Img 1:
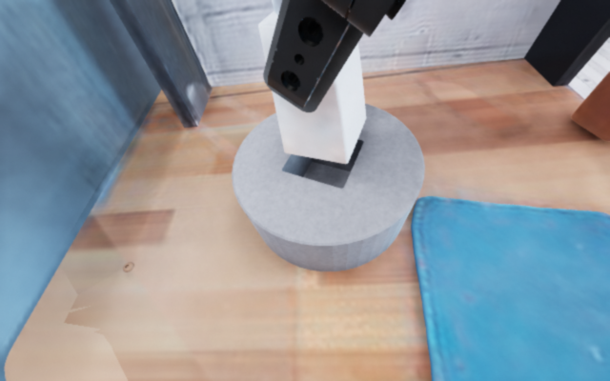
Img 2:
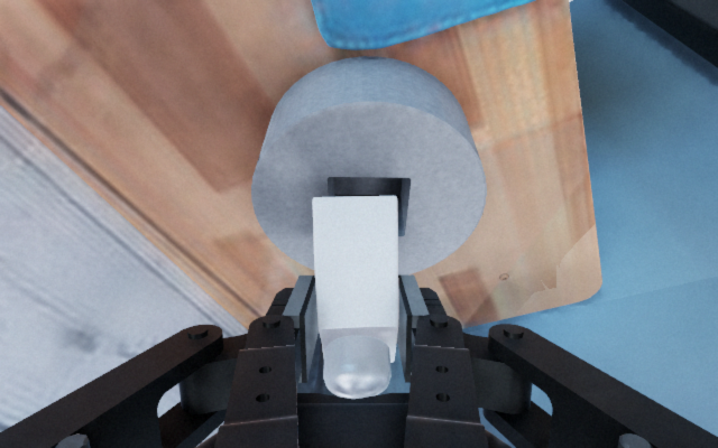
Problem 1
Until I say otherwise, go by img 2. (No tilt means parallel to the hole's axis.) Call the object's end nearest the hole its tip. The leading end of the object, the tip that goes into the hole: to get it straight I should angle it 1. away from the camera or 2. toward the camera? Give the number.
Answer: 1
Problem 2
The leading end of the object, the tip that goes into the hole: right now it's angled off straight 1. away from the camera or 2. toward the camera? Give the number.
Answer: 2
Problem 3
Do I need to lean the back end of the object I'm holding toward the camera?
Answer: Yes.
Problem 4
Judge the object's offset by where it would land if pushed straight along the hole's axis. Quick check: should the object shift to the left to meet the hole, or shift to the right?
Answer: It should shift to the right.
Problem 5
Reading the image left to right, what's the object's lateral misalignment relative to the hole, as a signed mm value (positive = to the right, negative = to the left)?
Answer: -5.4 mm
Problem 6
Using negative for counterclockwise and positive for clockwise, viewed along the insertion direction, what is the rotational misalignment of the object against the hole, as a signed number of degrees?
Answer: -1.9°
